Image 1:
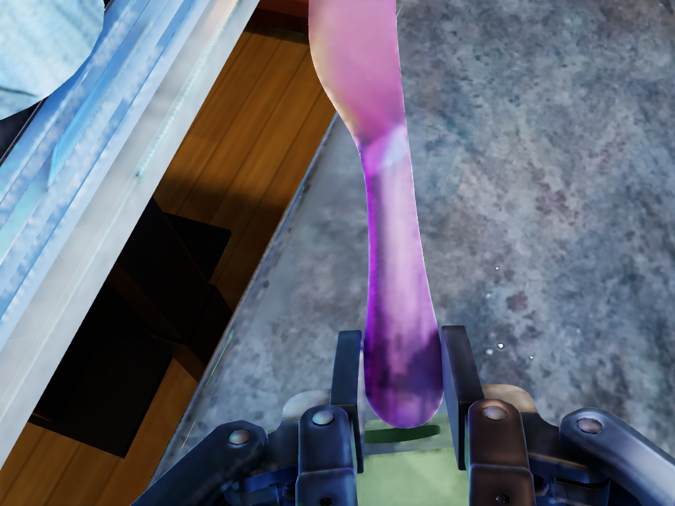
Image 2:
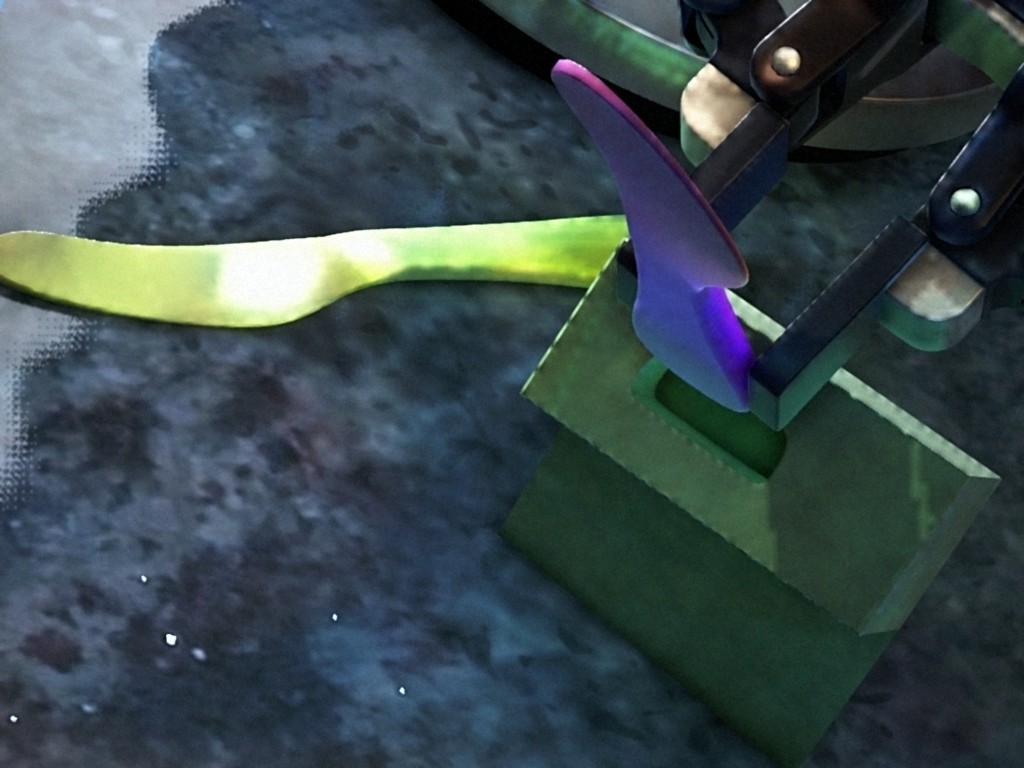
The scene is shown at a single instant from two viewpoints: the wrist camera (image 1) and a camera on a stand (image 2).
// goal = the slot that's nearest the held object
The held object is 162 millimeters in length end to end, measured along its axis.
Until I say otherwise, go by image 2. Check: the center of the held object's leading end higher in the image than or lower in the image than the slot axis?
Higher

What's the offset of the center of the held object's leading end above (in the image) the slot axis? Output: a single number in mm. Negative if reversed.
6.9

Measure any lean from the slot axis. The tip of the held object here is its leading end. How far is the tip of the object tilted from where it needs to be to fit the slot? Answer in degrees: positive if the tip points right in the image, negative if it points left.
-9°

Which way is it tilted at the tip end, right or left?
left

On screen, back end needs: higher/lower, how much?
Lower, 10°

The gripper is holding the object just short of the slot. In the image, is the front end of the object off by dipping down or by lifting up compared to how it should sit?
down
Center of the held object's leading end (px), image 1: (409, 423)
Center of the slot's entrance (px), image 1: (395, 435)
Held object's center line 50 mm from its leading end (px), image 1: (395, 265)
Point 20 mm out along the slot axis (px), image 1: (389, 371)
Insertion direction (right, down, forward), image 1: [0.09, 0.99, 0.05]
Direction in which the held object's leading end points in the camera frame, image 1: [0.11, 0.95, 0.28]
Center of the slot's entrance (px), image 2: (713, 409)
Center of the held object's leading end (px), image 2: (706, 368)
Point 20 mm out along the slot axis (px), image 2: (688, 406)
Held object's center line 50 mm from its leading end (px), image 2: (687, 299)
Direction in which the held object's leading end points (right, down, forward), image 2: [0.11, 0.21, 0.97]
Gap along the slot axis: 4.9 mm
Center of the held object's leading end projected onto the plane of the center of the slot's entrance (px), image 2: (712, 369)
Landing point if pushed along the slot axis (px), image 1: (410, 439)

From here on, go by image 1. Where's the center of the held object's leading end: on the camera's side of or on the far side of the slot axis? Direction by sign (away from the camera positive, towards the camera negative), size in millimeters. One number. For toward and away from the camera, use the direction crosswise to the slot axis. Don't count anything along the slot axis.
-5.1

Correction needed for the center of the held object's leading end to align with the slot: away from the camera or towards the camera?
Away
